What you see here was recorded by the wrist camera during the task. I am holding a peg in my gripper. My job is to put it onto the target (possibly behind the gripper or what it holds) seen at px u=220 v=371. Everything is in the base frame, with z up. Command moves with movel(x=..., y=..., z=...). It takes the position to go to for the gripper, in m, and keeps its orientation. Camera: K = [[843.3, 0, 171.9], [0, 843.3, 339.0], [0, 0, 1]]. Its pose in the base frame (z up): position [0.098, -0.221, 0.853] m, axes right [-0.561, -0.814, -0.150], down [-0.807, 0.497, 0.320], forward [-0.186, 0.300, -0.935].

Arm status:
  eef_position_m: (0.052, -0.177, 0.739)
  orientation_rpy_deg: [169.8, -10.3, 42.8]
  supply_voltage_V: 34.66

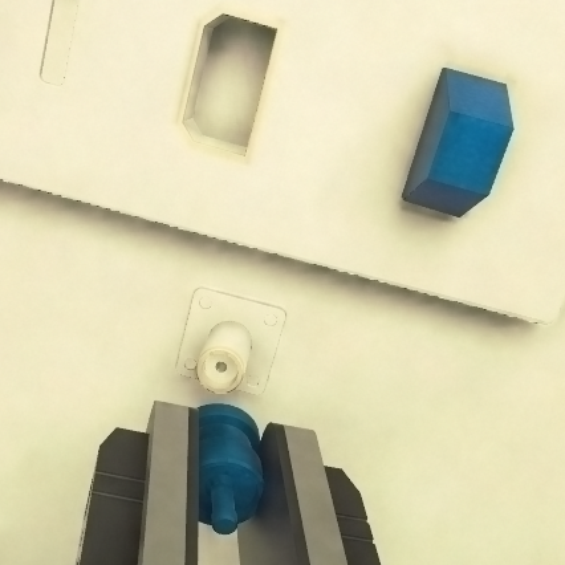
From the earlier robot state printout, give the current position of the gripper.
(0.052, -0.177, 0.739)
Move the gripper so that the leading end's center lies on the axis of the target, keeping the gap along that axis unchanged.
movel(x=0.060, y=-0.182, z=0.739)
